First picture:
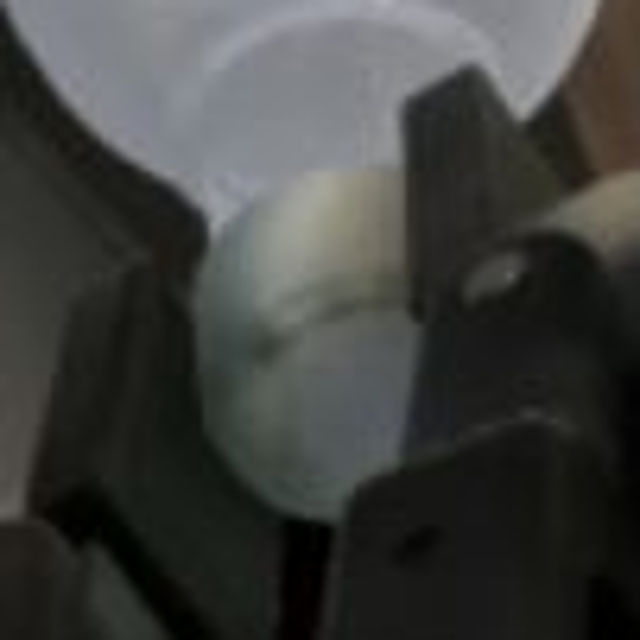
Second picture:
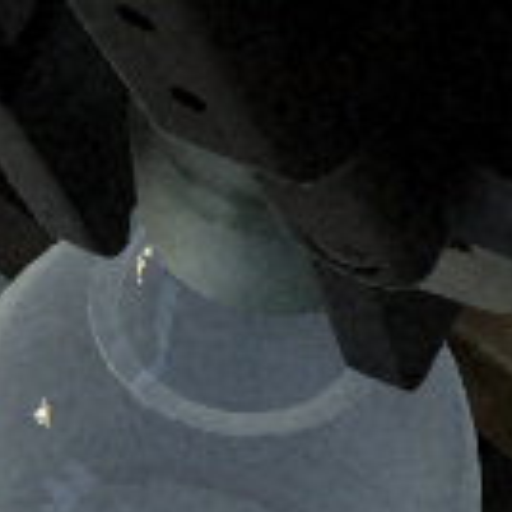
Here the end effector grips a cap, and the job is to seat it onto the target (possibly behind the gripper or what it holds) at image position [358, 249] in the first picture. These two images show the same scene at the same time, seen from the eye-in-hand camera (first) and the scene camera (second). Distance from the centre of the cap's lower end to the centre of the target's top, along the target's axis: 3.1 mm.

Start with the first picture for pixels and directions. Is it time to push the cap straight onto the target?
No. Swing the cap's back end 10 degrees away from the viewer, pivoting on its leading end. Shift the cap 0.0005 m to the right and 0.0020 m toward the viewer. Then push it straight on.

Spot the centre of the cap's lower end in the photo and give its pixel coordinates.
(359, 294)

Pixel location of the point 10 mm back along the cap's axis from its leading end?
(375, 378)

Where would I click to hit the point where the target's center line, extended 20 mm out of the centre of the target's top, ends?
(391, 449)

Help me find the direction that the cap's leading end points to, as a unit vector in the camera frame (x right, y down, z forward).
[-0.16, -0.63, 0.76]

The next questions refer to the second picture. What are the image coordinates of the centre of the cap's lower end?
(285, 189)

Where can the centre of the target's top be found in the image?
(260, 216)

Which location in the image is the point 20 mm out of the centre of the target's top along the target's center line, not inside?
(291, 62)

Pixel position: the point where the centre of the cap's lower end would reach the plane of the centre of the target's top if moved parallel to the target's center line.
(280, 211)

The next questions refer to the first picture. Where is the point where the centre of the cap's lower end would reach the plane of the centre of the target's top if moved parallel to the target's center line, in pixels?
(355, 265)

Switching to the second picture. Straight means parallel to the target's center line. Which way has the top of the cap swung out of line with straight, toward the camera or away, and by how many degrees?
Toward the camera, 6°

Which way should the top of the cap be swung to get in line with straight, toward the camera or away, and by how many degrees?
Away from the camera, 6°
